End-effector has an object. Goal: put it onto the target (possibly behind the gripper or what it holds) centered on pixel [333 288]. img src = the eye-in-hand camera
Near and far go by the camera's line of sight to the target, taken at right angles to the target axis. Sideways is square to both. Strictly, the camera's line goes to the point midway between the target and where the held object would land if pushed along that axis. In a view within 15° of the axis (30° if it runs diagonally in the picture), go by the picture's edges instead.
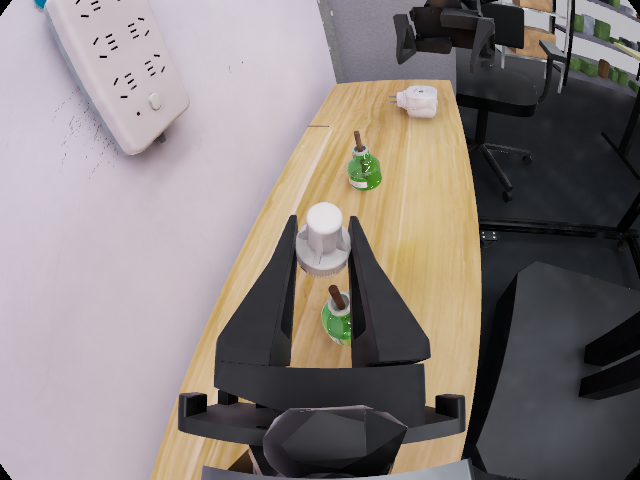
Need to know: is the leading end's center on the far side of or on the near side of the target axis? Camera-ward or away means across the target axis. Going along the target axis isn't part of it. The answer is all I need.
Near side
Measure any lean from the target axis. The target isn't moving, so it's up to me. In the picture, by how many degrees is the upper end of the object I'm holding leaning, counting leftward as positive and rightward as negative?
-9°
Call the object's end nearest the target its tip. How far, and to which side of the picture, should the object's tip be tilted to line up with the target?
9° to the right
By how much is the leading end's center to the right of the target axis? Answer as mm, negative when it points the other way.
4
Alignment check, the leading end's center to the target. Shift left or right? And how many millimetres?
4 mm left
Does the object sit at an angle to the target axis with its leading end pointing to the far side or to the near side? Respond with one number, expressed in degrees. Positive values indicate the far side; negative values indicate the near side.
18
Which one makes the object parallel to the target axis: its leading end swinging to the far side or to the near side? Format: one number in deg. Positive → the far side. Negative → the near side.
-18
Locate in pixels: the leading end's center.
(322, 252)
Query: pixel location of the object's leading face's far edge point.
(313, 229)
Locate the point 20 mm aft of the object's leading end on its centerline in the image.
(323, 237)
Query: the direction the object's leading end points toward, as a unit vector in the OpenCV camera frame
[-0.01, 0.40, 0.92]
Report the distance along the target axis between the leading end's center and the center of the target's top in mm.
54 mm
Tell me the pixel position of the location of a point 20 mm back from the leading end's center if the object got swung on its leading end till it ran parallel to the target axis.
(312, 229)
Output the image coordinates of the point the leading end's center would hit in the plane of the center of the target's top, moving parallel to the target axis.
(341, 294)
